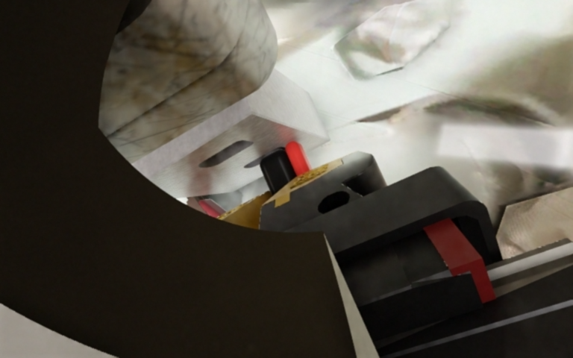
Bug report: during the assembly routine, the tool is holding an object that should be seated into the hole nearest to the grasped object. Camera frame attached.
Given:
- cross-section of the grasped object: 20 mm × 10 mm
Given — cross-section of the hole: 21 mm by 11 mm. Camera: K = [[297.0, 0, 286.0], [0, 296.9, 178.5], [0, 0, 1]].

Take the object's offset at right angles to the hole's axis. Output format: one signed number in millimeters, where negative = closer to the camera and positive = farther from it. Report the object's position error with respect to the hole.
-4

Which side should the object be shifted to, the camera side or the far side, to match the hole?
The far side, 4 mm.

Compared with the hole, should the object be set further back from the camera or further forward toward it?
Further back

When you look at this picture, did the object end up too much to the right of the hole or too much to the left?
right
